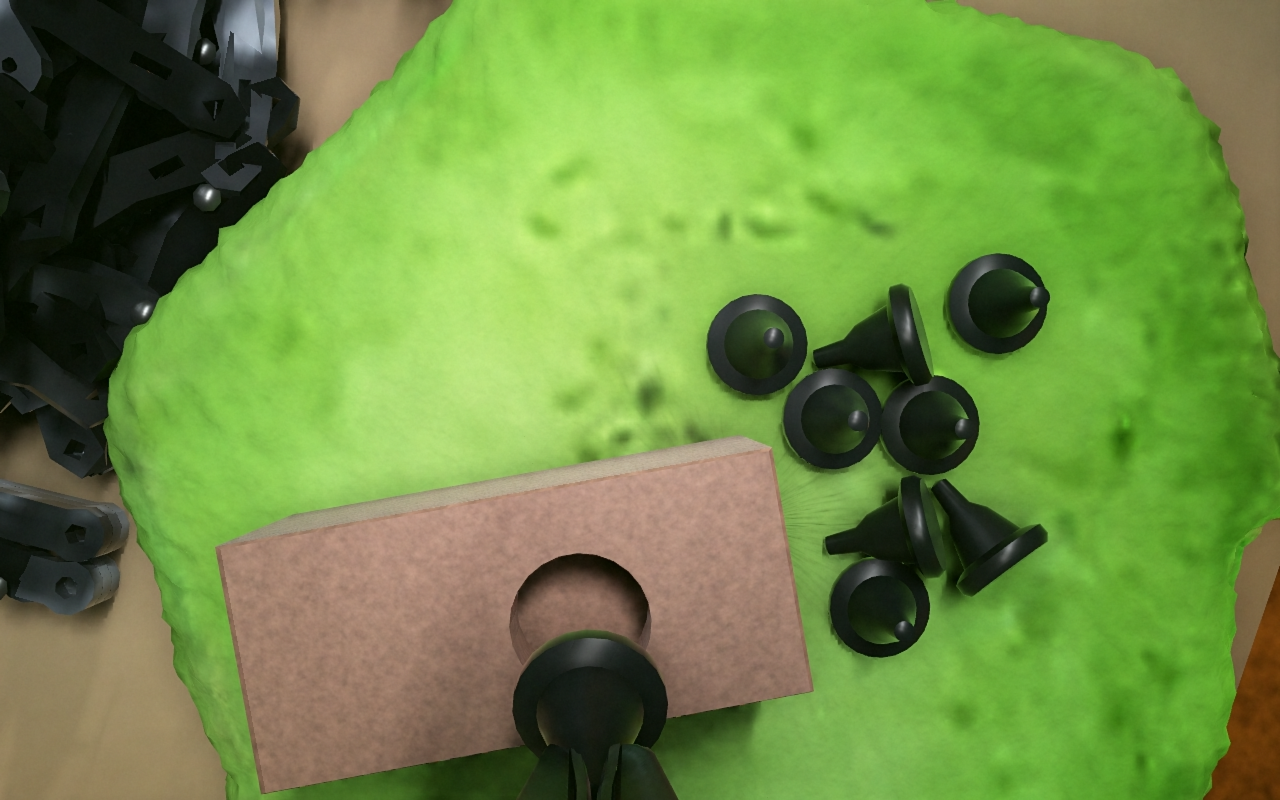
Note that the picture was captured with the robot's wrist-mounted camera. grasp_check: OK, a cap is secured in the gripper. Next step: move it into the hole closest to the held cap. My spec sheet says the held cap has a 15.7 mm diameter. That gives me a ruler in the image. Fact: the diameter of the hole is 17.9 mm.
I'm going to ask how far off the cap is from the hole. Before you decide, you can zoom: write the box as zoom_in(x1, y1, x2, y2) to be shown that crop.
zoom_in(360, 420, 740, 800)
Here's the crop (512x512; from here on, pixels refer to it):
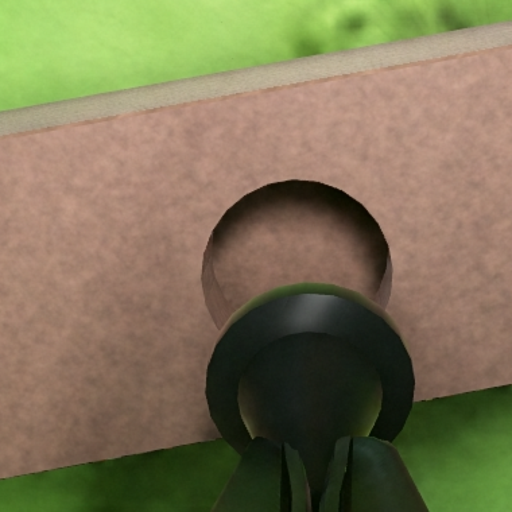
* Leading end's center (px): (310, 367)
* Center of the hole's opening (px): (297, 274)
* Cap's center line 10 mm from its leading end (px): (308, 447)
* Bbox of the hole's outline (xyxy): [201, 179, 392, 370]
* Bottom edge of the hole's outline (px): (297, 370)
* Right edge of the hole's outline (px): (393, 274)
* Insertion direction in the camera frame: [-0.03, -0.02, 1.00]
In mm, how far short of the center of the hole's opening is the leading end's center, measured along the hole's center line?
Hard to tell when looking along the axis: probably 10 to 24 mm. A side view would help.
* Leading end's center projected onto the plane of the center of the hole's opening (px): (314, 293)
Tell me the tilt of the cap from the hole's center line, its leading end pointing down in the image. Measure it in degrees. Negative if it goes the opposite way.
-15
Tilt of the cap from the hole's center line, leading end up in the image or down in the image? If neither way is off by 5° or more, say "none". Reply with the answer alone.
Up
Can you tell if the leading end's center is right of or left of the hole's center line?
Right
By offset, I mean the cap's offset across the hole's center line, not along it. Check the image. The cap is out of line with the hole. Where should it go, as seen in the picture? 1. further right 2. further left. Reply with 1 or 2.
2
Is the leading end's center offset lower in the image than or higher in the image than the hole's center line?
Lower
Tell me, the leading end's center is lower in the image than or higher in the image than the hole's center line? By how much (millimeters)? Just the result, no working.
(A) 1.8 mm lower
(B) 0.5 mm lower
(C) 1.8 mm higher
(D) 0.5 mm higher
A
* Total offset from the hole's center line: 2.4 mm
